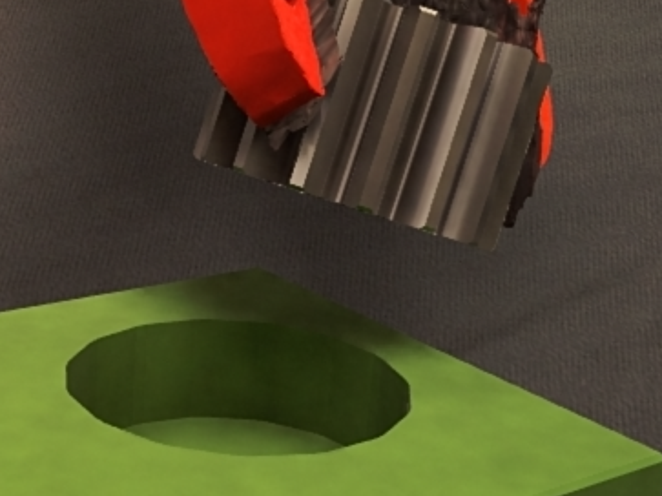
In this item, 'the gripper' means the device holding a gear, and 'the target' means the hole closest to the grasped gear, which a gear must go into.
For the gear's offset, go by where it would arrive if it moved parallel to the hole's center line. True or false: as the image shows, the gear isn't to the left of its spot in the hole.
True
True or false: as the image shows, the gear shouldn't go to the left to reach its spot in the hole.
False
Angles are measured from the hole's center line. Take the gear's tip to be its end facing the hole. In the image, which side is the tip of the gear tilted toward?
Left
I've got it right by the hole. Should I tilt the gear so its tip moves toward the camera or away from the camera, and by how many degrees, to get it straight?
Tip away from the camera, 15°
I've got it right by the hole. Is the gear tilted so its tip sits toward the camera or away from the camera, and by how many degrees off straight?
Tip toward the camera, 15°
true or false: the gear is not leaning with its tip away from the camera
true
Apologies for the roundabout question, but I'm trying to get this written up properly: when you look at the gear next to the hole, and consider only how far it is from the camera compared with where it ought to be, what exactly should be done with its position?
Move it closer to the camera
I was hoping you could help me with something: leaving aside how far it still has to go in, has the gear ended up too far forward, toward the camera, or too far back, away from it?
back
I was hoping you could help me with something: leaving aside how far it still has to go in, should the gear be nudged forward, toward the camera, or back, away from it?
forward
